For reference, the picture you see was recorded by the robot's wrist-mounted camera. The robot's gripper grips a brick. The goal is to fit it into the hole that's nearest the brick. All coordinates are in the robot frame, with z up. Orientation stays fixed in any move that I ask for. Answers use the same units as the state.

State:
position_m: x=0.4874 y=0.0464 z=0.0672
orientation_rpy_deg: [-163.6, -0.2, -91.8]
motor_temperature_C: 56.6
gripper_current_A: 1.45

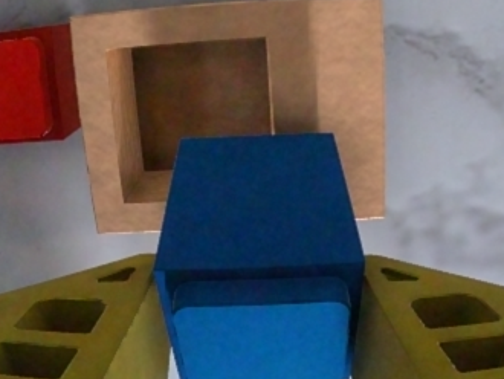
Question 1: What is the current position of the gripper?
x=0.4874 y=0.0464 z=0.0672
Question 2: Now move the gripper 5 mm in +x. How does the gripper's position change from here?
x=0.0050 y=0.0000 z=0.0000
